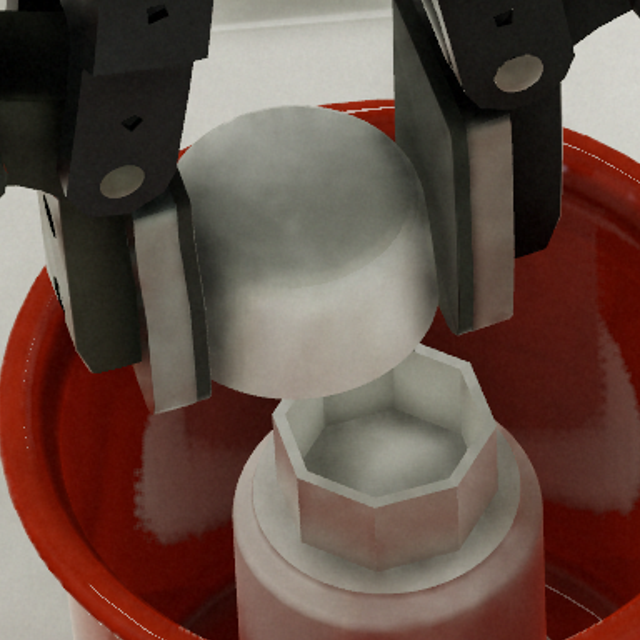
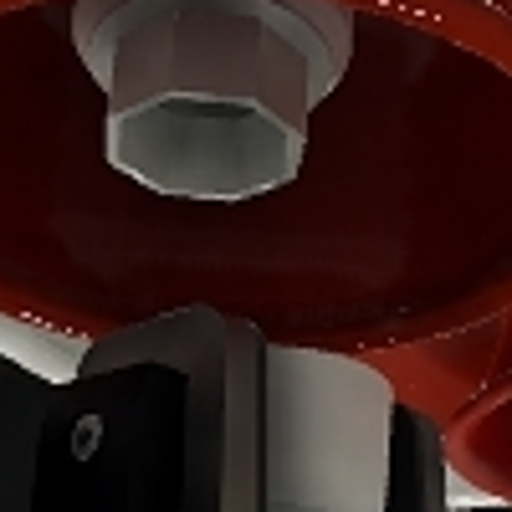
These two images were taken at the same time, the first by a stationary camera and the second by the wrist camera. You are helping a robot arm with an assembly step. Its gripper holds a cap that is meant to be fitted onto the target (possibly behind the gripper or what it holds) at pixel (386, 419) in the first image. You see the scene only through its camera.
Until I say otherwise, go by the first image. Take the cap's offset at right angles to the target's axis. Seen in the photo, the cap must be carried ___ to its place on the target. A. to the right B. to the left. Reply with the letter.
A

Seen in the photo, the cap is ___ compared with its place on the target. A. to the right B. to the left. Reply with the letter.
B

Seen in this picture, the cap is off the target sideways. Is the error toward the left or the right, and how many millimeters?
Toward the left, 9.4 mm

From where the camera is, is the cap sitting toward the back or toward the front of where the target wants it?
front
